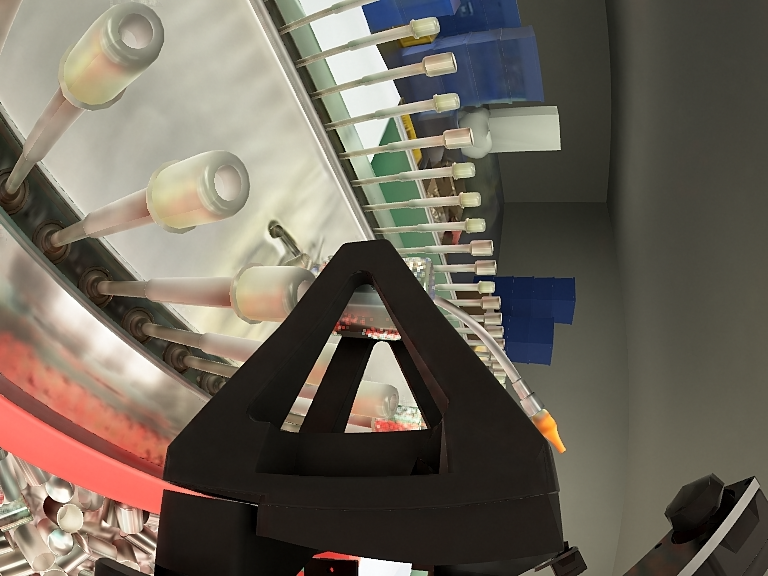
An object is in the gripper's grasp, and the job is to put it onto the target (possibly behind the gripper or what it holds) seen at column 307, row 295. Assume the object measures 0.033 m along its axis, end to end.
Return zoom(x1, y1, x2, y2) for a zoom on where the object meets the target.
zoom(220, 180, 460, 420)
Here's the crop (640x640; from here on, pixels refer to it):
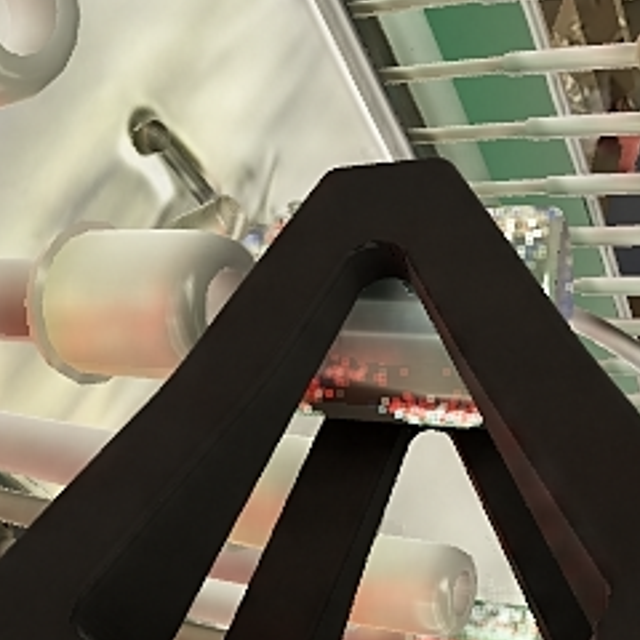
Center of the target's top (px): [232, 307]
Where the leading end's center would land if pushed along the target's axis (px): [207, 303]
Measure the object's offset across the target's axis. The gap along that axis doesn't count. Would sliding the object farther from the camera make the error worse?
No
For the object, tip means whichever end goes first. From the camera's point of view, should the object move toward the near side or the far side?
Toward the far side.
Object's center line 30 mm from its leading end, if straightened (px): [529, 318]
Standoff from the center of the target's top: 13.3 mm
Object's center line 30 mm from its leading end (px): [543, 319]
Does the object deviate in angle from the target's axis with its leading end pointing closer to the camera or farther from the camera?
Closer
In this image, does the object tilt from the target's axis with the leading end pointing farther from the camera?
No
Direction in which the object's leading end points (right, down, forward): [-0.98, -0.04, 0.20]
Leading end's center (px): [293, 307]
